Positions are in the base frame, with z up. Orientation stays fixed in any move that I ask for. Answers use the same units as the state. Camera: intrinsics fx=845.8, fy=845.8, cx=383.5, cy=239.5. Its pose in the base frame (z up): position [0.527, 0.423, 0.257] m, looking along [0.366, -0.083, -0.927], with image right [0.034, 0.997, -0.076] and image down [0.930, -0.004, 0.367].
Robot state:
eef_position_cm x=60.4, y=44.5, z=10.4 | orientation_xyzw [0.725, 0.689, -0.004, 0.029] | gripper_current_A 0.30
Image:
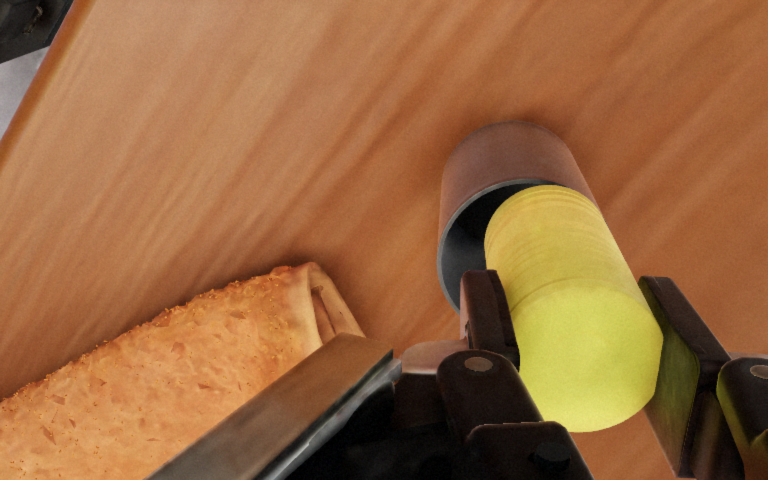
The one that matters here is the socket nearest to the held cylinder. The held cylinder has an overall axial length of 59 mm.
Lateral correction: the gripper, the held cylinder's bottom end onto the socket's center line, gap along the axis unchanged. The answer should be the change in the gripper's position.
x=0.6, y=-0.5, z=0.0
